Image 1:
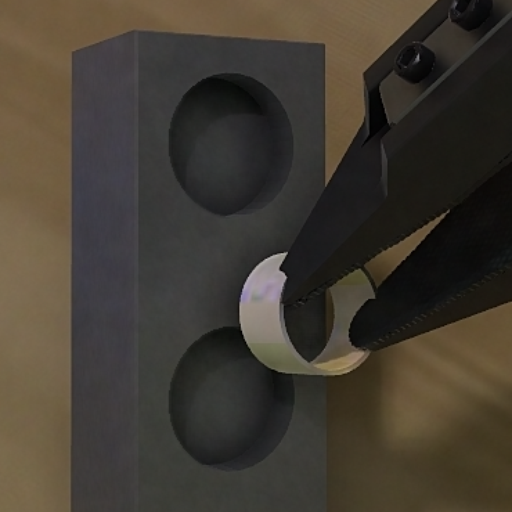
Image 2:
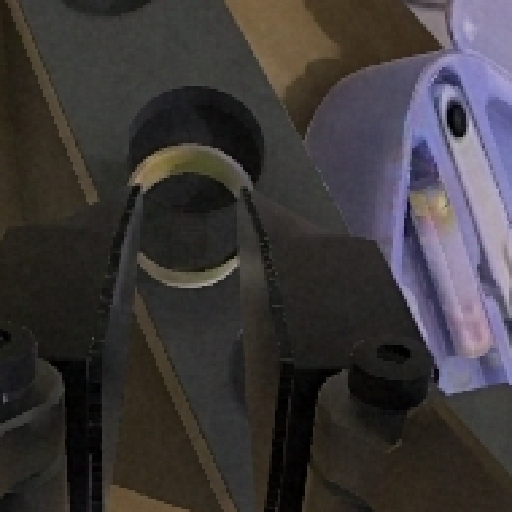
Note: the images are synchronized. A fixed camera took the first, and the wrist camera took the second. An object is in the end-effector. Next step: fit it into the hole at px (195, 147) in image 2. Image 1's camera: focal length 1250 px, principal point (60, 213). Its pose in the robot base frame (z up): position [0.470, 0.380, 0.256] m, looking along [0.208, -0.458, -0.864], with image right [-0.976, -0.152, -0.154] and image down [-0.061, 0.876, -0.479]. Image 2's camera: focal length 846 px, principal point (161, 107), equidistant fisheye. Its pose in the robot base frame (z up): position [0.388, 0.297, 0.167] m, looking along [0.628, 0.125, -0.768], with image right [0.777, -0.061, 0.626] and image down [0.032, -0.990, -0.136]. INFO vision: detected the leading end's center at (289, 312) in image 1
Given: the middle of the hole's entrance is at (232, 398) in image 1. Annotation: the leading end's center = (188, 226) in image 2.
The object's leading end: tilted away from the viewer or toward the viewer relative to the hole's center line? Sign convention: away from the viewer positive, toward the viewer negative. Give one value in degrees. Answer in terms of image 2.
5
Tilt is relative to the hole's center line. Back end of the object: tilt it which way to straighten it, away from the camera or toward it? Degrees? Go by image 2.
Away from the camera, 5°
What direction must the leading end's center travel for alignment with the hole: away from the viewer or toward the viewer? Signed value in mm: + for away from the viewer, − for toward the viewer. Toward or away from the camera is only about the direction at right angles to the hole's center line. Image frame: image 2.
16
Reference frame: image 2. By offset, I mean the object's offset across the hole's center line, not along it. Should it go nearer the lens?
No
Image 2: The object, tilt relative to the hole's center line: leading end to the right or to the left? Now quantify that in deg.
1° right
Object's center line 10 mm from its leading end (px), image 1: (327, 312)
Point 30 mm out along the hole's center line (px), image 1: (340, 423)
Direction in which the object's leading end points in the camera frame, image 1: [-0.43, 0.08, 0.90]
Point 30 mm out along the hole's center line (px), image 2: (205, 55)
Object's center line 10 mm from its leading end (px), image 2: (189, 208)
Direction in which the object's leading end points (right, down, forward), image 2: [0.01, 0.39, 0.92]
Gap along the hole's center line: 5 mm
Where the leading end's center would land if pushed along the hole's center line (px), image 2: (187, 236)
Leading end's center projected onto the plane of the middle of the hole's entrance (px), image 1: (273, 311)
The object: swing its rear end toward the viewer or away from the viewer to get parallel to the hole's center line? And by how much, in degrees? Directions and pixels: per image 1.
2° toward
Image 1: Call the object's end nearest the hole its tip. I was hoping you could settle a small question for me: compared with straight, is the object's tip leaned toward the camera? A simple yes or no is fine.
Yes
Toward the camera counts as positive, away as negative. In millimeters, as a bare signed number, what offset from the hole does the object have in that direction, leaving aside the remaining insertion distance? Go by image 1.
-5
